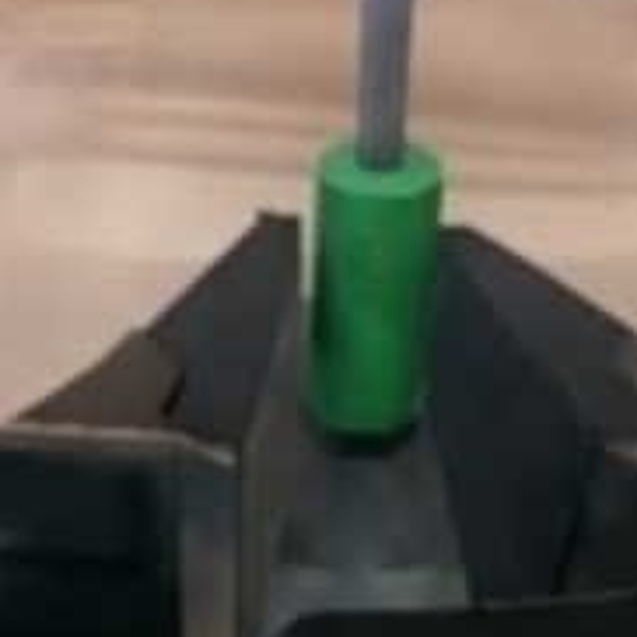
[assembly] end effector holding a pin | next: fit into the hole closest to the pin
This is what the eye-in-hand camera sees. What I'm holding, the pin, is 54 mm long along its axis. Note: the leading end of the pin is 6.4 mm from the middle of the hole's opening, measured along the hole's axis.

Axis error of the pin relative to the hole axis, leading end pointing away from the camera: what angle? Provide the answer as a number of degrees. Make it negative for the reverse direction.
-7
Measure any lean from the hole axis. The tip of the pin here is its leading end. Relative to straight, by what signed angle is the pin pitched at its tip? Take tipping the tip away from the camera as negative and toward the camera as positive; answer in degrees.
+7°
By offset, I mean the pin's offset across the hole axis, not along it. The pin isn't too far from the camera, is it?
No, it isn't.
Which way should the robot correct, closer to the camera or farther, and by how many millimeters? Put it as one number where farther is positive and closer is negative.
+3 mm
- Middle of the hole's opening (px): (363, 415)
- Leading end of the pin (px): (364, 396)
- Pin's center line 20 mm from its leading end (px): (374, 253)
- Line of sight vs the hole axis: 42 degrees
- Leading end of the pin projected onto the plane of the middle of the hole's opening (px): (362, 431)
